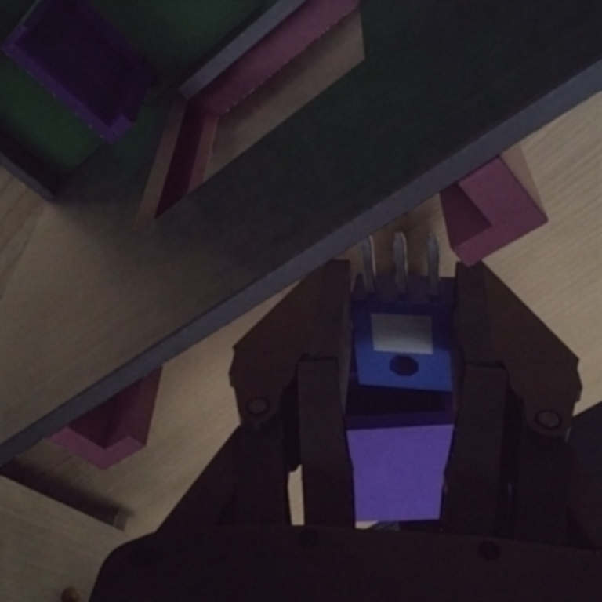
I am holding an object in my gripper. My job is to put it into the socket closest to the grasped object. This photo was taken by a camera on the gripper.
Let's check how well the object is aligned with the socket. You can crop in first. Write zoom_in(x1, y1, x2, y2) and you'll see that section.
zoom_in(260, 200, 520, 460)
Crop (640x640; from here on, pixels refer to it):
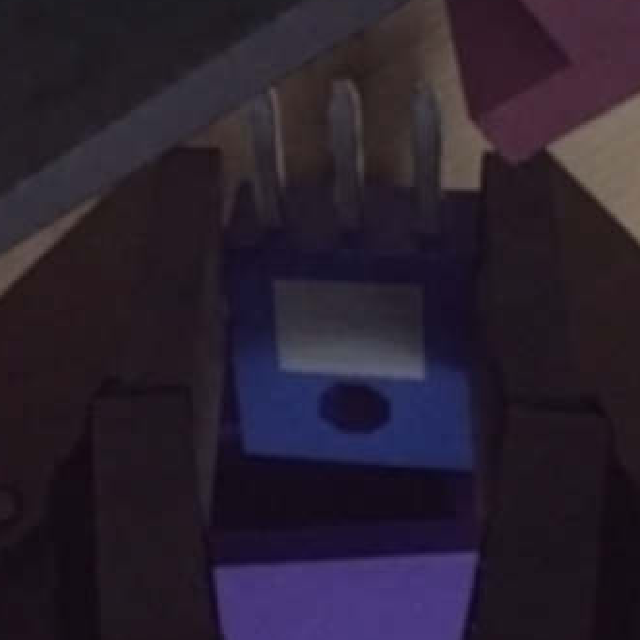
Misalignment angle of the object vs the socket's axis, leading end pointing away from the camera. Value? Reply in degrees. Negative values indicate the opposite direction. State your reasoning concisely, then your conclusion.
If it were straight, the object would be seen about 41° from end-on
It's seen about 43° from end-on
Its back end leans 43 - 41 = 2° away from the camera, so its leading end points toward the camera
Answer: -2
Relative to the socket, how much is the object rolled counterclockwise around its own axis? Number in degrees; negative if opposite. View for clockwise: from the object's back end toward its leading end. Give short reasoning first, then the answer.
Across its leading end, its midline runs from x=250, y=419 to x=477, y=436
Matched to the socket, that would run from x=249, y=435 to x=477, y=419
So it's rolled about 11° clockwise
Answer: -11
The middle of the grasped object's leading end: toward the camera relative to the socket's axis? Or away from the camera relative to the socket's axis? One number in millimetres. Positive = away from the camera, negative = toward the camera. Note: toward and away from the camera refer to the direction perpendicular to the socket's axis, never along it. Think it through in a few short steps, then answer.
Leading end at x=362, y=427, socket at x=314, y=471
Gap along the axis ≈ 1.0 mm
Pushed straight in, it lands at x=362, y=433
Its miss has a component of 36.3 px away from the camera
Scale that way ≈ 6.68 px/mm
Offset = 36.3 / 6.68 = 5.4 mm
Answer: 5.4
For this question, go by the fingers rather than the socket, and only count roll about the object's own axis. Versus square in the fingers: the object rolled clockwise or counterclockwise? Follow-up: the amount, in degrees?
clockwise, 6°
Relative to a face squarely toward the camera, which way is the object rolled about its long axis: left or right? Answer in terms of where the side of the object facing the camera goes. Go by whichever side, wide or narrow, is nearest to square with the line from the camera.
left
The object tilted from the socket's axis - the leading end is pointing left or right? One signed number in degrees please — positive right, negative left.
1
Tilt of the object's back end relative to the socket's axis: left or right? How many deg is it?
left, 1°
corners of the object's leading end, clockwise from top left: x=258, y=385, x=481, y=401, x=474, y=472, x=243, y=454
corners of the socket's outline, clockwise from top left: x=178, y=428, x=442, y=410, x=459, y=518, x=179, y=534
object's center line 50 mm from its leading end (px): x=343, y=75
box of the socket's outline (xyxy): [178, 410, 459, 534]
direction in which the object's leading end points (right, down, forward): [0.13, 0.75, 0.65]
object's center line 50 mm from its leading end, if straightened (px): x=349, y=84
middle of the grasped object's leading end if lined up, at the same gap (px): x=313, y=465
